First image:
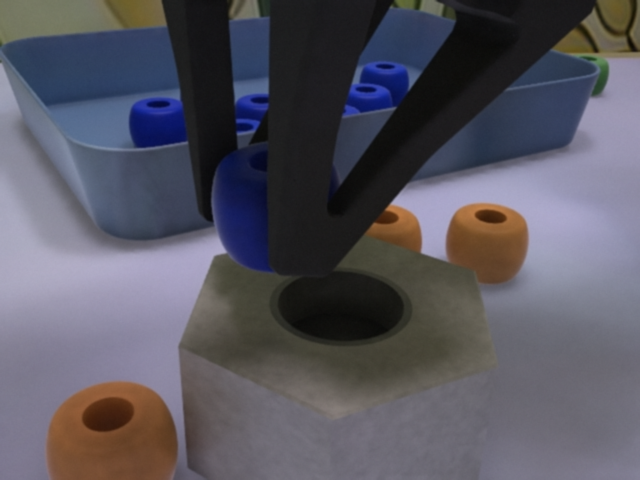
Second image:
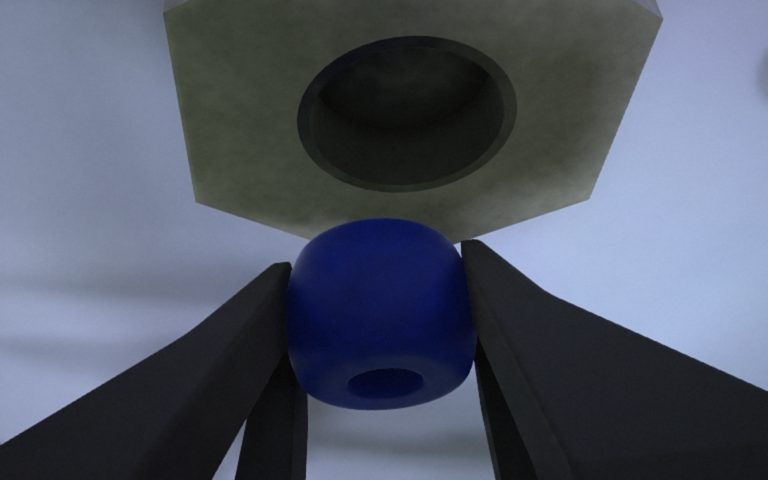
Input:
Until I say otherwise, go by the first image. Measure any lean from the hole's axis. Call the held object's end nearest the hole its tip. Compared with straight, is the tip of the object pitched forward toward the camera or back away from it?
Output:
The tip is pitched back away from the camera.
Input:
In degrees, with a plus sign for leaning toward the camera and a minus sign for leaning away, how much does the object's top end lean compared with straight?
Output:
+3°
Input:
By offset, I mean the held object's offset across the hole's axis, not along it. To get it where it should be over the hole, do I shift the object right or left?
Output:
right
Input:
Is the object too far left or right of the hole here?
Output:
left
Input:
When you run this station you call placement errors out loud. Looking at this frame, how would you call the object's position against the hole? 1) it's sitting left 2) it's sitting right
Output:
1
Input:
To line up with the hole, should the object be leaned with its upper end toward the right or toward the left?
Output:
Its upper end should be leaned toward the right.
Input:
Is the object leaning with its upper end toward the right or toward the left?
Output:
Its upper end is leaning toward the left.
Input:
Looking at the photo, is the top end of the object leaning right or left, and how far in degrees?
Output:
Left, 4°
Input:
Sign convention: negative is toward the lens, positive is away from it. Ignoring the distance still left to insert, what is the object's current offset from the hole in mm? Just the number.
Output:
-1
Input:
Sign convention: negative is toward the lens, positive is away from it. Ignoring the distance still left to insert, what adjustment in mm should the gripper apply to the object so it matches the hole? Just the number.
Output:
1
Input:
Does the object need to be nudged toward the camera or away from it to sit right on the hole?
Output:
Away from it
